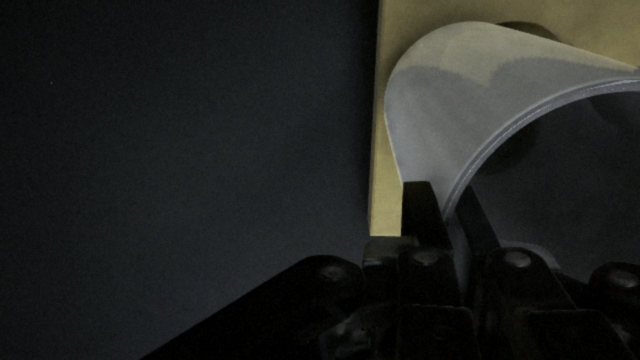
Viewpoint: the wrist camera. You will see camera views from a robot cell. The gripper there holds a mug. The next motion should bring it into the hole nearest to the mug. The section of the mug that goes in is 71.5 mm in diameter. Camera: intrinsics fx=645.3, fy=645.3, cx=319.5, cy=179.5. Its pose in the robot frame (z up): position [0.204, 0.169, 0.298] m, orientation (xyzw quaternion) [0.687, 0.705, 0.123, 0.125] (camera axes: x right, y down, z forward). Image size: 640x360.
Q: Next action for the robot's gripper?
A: Swing the mug's back end 3.8 degrees left and 2.9 degrees toward the top of the picture, pivoting on its leading end. Move the mug 20.9 mm right and 3.3 mm toward the bottom of the picture. Then push it straight in.
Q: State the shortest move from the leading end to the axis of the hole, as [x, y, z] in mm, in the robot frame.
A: [2.8, 21.0, 0.0]
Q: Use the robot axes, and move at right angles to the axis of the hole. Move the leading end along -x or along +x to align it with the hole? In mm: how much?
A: +x, 2.8 mm
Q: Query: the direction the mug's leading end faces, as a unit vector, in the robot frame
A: [-0.05, -0.07, -1.00]
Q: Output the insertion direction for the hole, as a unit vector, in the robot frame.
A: [0.00, 0.00, -1.00]
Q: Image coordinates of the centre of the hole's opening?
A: (507, 106)
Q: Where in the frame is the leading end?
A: (462, 101)
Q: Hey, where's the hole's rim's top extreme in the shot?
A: (516, 20)
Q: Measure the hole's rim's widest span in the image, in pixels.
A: 174 px
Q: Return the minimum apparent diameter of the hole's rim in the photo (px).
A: 157 px
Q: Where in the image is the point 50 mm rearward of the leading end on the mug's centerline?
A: (499, 141)
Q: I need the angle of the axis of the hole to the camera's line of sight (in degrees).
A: 20.7 degrees
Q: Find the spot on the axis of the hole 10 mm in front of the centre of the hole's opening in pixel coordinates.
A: (514, 112)
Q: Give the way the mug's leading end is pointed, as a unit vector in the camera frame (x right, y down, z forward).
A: [-0.06, -0.39, 0.92]
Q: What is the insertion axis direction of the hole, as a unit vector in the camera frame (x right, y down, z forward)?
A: [0.01, -0.35, 0.94]
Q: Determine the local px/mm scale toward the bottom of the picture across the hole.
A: 2.3
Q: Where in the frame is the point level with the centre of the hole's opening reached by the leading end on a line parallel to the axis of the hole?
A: (460, 99)
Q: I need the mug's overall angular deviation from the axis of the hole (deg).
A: 4.8 degrees
